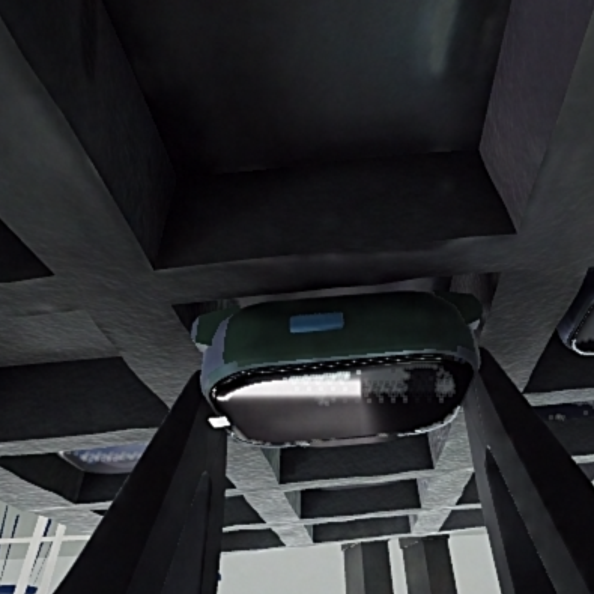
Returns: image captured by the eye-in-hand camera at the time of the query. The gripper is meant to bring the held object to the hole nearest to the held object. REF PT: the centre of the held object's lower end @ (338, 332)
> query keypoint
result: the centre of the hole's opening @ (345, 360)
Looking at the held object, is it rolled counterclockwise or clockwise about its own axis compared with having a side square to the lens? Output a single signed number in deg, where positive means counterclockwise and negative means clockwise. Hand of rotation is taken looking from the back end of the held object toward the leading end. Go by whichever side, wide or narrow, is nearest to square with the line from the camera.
-1.0
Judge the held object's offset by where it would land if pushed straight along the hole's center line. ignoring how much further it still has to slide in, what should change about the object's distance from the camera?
make it farther
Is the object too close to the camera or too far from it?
Too close
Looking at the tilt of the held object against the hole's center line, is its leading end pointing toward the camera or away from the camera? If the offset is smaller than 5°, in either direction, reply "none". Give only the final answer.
none
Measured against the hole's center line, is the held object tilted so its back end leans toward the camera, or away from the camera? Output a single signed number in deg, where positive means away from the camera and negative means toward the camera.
0.7
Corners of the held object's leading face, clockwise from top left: (220, 296), (450, 279), (428, 359), (250, 375)
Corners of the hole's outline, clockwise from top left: (167, 300), (503, 269), (461, 398), (240, 420)
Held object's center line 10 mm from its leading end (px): (342, 385)
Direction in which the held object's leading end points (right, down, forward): [-0.08, -0.72, 0.69]
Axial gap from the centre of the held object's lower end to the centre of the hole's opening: 0.18 cm
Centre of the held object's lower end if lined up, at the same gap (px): (345, 368)
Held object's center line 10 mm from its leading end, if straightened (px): (342, 384)
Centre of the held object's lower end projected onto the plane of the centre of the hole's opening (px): (338, 324)
